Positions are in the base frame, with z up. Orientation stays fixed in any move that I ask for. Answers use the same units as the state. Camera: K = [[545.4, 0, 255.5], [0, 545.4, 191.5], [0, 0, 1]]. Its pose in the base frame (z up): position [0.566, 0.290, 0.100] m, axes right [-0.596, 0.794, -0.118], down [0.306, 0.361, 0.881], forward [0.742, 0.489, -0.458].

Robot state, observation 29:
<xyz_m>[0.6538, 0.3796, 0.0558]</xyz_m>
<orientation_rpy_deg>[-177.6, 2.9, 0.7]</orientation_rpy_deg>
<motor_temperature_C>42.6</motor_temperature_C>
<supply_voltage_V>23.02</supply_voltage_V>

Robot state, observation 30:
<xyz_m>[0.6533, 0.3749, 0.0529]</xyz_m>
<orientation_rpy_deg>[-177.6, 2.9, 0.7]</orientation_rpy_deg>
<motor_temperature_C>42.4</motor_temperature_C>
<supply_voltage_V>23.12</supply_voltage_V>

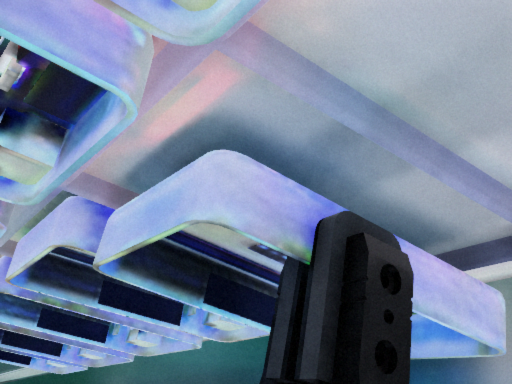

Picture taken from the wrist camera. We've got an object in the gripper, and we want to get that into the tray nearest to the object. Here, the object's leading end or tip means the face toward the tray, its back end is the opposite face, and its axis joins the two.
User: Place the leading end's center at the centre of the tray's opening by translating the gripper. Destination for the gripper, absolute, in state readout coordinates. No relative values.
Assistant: [0.6461, 0.3675, 0.0462]
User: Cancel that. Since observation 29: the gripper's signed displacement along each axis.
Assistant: [-0.0005, -0.0047, -0.0029]
